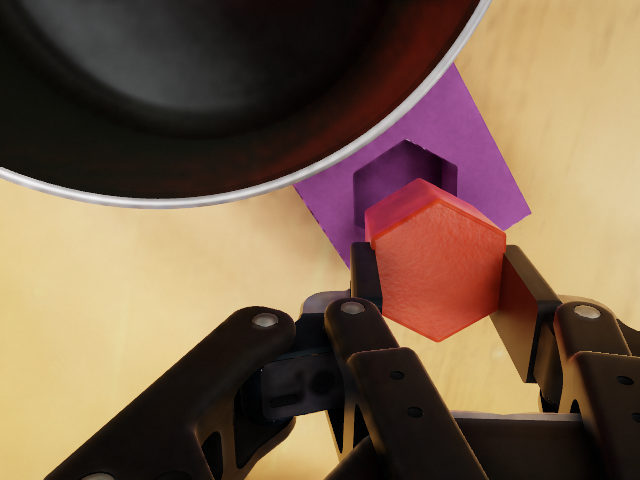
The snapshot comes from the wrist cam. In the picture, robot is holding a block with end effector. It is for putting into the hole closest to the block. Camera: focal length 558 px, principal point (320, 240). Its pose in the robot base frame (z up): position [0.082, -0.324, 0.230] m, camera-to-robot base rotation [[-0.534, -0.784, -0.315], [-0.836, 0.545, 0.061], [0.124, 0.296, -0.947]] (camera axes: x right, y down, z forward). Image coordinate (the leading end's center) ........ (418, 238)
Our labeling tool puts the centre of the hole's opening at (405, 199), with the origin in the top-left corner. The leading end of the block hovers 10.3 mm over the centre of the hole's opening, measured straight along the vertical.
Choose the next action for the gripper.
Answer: Tilt the block's rear end 8.9° right and 2.7° down in the image, pivoting on its leading end. Shift the block 2 mm left and 11 mm up in the image. Then guide it straight in.
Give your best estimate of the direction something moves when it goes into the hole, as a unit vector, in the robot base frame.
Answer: [0.00, 0.00, -1.00]
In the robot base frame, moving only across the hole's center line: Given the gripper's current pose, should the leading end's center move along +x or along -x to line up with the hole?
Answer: +x
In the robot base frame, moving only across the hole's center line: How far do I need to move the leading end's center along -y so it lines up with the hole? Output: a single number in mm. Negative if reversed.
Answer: 4
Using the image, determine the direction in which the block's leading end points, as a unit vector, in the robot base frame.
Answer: [-0.12, -0.11, -0.99]
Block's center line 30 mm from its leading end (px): (432, 263)
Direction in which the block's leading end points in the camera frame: [0.03, -0.25, 0.97]
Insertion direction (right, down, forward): [-0.12, -0.30, 0.95]
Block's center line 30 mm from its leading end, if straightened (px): (448, 267)
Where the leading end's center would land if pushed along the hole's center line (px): (410, 229)
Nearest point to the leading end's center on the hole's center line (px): (414, 206)
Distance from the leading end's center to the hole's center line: 11 mm
